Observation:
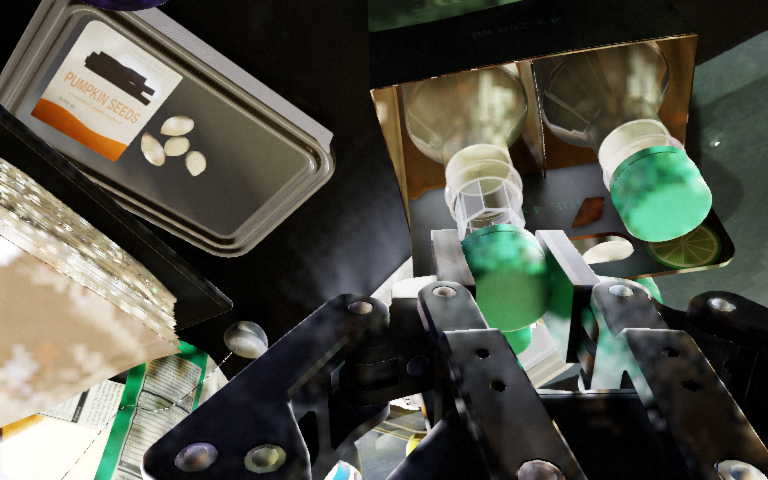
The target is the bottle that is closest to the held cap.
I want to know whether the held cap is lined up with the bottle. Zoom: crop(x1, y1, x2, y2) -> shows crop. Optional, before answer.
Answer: crop(370, 100, 580, 310)
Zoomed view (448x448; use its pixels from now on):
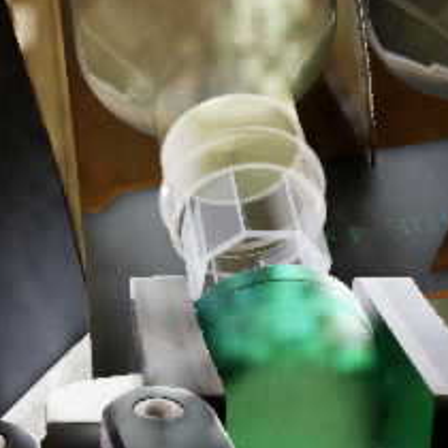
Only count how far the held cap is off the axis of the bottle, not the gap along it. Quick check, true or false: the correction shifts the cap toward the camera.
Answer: False
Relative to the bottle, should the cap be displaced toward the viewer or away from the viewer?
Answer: Away from the viewer
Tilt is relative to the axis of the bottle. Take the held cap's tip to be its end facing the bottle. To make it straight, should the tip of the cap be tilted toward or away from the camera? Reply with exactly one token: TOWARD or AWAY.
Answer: TOWARD
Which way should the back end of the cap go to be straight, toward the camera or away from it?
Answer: Away from the camera, by 8°.
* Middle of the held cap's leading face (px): (270, 338)
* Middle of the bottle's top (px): (260, 279)
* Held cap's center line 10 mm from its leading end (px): (282, 388)
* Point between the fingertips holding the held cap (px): (264, 342)
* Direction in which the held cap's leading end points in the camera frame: [0.00, -0.61, 0.79]
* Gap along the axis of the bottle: 16.4 mm
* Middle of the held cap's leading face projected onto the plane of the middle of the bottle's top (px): (252, 255)
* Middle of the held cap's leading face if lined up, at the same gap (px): (278, 363)
